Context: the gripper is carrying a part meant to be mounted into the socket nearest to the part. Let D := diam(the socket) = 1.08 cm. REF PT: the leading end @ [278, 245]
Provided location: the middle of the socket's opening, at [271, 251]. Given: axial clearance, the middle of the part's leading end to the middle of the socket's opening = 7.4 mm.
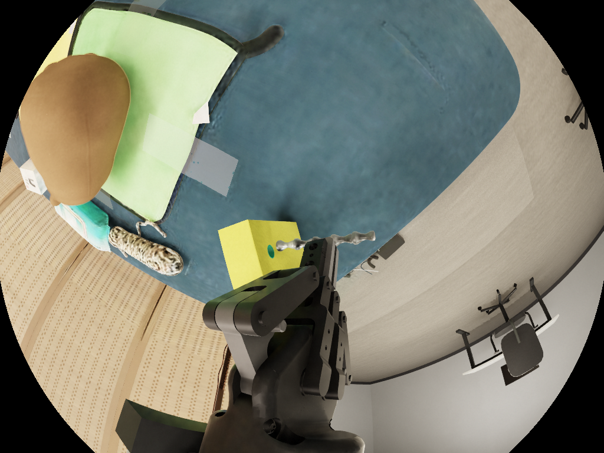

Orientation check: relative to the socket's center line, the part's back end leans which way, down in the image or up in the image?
down
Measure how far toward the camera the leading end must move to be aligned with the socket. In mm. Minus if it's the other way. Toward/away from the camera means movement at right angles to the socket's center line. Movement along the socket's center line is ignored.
2.9
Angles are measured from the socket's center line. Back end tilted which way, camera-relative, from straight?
Toward the camera.
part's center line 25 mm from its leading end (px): [303, 243]
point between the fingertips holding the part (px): [321, 251]
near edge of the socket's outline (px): [268, 252]
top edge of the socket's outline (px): [269, 245]
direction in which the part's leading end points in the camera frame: [-0.87, 0.13, 0.48]
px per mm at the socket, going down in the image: 1.1
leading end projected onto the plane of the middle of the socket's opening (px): [271, 248]
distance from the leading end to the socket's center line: 4.1 mm
